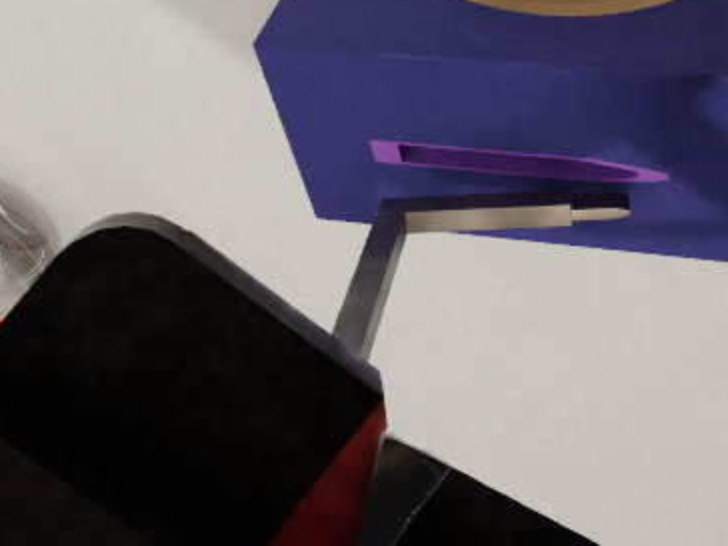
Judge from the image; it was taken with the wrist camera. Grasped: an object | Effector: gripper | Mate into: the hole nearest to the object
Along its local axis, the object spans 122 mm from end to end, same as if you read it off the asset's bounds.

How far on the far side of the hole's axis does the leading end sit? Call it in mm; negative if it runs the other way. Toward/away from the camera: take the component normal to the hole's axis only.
+4.3
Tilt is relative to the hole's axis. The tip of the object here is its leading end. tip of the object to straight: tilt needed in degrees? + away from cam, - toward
-27°
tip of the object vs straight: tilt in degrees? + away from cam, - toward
+27°
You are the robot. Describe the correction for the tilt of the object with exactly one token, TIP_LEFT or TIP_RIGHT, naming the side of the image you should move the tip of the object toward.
TIP_RIGHT
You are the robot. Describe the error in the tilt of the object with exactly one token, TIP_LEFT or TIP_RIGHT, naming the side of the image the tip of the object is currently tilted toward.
TIP_LEFT
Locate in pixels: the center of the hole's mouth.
(515, 163)
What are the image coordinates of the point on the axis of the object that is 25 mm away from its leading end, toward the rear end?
(496, 263)
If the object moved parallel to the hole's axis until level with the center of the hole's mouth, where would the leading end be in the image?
(513, 176)
